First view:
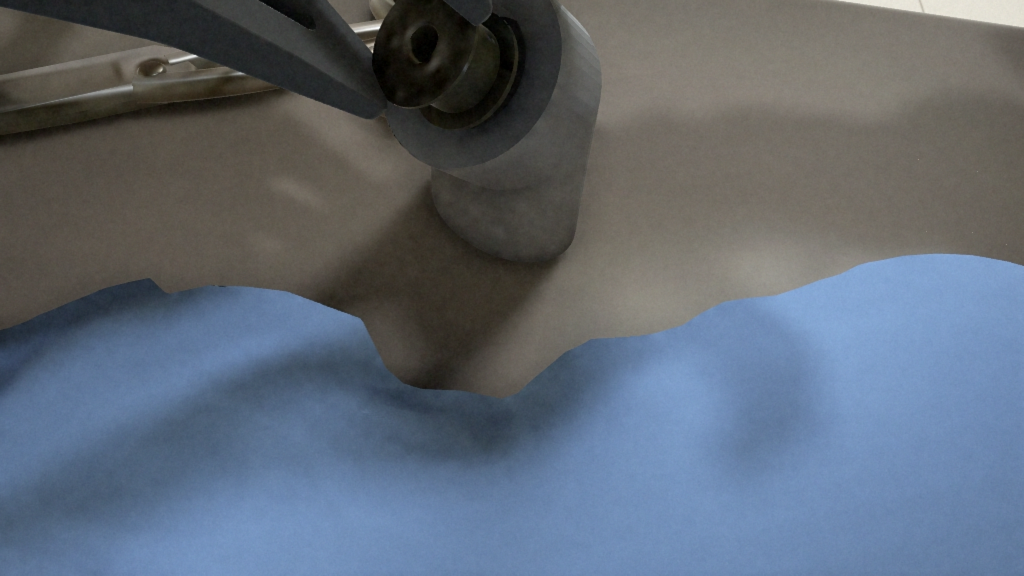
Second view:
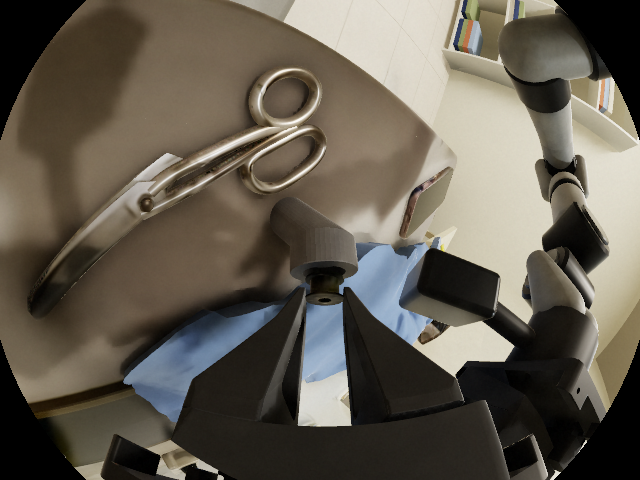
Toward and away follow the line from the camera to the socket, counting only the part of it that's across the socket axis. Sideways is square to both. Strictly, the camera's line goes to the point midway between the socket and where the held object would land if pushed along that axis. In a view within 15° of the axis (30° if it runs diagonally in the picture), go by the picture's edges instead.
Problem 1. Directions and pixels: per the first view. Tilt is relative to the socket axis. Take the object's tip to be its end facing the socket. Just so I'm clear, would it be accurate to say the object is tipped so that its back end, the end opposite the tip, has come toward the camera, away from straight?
No

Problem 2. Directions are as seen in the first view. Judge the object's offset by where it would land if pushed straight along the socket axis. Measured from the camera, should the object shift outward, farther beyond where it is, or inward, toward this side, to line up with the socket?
Outward

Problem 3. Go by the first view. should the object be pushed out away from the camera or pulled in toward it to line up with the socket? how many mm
pushed out away from the camera, 2.4 mm

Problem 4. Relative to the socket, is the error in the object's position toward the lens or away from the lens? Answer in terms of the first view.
Toward the lens

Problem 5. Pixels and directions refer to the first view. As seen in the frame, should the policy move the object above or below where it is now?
Above
